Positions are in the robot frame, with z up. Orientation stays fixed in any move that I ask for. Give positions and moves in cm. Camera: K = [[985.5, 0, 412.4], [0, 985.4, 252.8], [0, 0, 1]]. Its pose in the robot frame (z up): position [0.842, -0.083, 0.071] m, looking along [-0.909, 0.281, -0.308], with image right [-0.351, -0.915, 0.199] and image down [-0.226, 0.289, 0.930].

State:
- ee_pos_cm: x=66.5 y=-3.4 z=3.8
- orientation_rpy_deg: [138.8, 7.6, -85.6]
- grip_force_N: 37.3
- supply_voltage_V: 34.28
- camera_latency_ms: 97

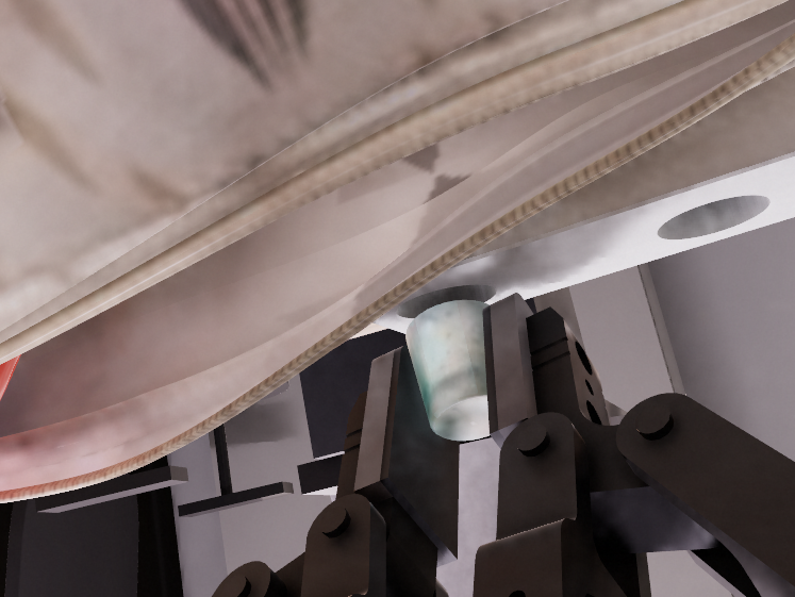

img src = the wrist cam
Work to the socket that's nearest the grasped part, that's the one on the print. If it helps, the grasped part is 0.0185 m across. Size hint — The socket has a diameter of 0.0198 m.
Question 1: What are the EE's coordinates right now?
x=66.5 y=-3.4 z=3.8
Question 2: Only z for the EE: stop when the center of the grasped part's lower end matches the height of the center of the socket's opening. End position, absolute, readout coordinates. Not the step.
x=66.5 y=-3.4 z=3.3
